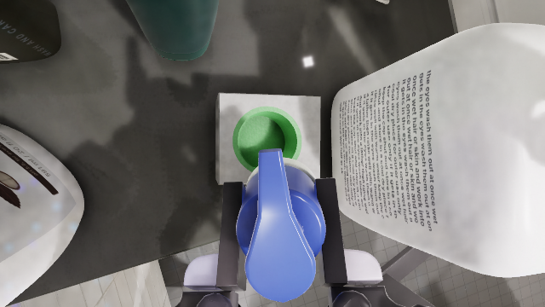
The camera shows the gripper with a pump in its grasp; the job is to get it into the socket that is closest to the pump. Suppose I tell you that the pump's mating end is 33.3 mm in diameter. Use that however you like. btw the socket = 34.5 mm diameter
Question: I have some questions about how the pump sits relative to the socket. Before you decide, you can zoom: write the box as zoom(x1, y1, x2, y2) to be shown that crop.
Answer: zoom(140, 67, 380, 307)
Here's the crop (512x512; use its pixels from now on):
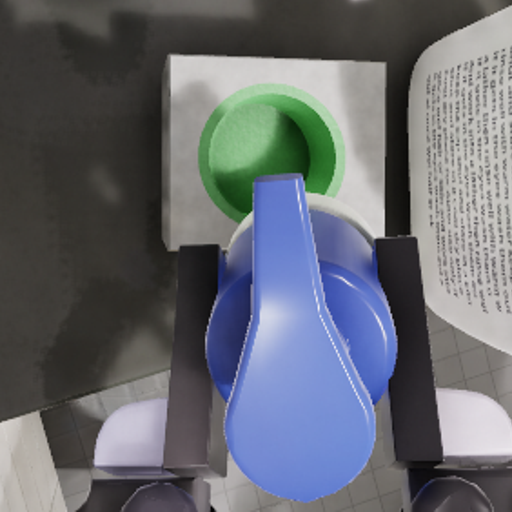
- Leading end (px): (304, 265)
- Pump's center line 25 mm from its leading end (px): (304, 314)
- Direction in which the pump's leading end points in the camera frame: [0.03, -0.24, 0.97]
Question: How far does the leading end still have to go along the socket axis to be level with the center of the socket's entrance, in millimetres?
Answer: Unclear from nearly end-on: about 32 to 52 mm. A side view would settle it.
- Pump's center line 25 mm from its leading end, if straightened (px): (338, 284)
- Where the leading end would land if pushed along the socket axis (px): (269, 246)
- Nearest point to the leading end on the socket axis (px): (309, 154)
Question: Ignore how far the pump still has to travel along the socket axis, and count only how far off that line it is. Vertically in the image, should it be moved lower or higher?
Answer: Higher
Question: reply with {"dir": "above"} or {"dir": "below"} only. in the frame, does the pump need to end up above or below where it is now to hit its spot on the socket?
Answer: {"dir": "above"}
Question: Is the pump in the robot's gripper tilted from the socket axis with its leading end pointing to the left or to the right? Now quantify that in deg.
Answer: 14° right
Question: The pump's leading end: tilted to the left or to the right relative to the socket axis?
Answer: Right
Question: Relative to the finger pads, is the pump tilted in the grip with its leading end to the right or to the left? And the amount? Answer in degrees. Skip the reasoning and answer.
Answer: 0°
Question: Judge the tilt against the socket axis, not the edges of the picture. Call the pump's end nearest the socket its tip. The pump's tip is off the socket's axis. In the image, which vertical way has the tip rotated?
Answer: Up
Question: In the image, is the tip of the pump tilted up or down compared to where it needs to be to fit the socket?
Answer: up
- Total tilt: 19°
